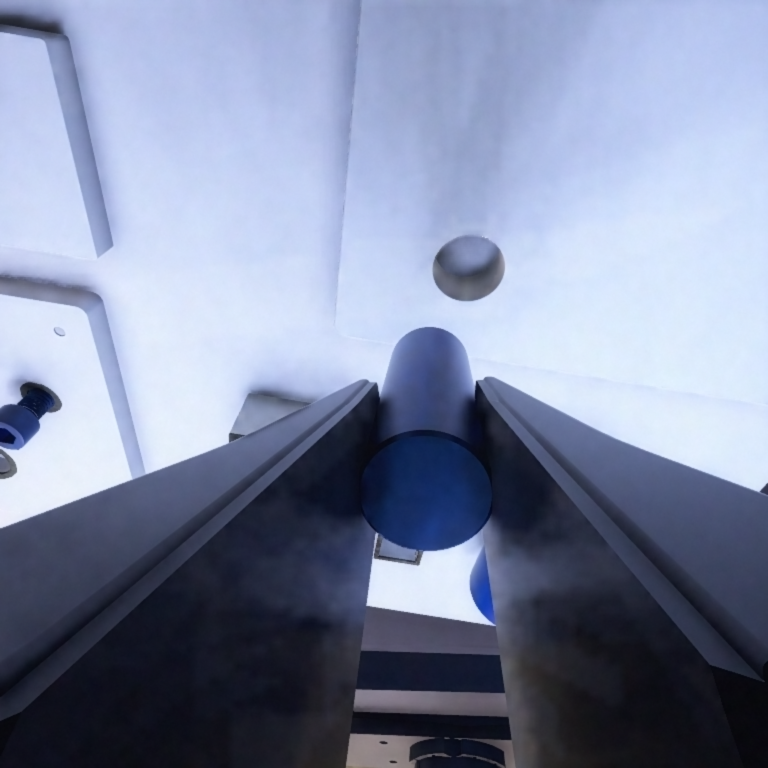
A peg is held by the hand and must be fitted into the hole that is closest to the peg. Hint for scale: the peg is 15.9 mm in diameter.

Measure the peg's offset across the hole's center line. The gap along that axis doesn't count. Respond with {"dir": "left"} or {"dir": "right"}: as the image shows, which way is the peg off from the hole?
{"dir": "left"}
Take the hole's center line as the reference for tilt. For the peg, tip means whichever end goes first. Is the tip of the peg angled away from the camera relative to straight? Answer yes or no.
yes
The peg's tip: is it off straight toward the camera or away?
Away, by 18°.
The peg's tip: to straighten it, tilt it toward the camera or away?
Toward, by 18°.
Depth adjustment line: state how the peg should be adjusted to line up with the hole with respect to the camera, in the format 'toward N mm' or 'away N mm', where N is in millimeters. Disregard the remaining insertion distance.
toward 6 mm
